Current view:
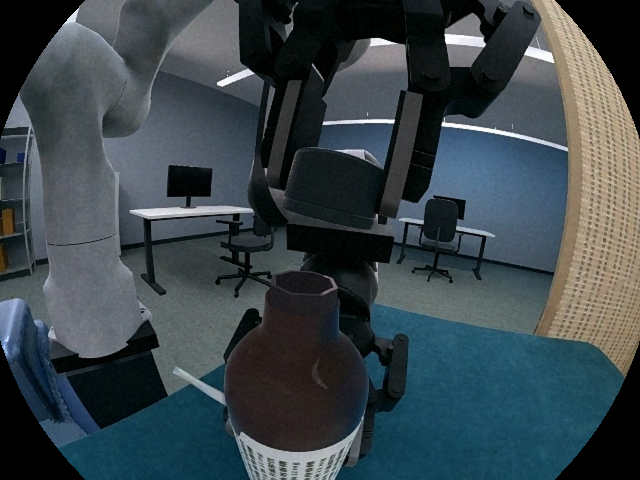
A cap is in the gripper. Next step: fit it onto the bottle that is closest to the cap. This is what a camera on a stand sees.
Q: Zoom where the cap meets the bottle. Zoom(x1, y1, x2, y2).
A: zoom(190, 110, 440, 360)
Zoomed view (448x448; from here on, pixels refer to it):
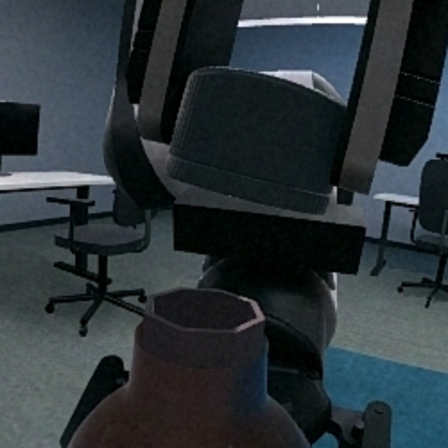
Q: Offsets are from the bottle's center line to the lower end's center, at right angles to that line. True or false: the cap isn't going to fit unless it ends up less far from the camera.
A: False
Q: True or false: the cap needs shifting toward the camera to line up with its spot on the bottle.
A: False
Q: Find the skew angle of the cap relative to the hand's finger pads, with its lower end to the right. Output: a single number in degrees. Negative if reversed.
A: -0.5
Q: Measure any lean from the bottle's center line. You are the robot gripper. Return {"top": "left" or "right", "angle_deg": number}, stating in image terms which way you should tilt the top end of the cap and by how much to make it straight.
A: {"top": "left", "angle_deg": 8.9}
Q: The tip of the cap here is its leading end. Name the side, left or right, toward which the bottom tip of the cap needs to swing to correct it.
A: right
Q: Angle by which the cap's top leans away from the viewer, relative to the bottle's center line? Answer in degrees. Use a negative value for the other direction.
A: 0.0
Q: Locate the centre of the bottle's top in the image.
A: (203, 307)
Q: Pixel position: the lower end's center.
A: (245, 192)
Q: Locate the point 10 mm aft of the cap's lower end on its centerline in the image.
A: (259, 138)
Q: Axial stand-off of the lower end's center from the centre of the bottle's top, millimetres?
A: 23.2 mm
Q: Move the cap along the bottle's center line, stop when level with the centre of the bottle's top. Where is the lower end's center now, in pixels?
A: (233, 313)
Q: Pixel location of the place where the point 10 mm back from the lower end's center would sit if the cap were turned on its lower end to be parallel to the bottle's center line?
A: (250, 136)
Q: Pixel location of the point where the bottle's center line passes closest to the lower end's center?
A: (212, 188)
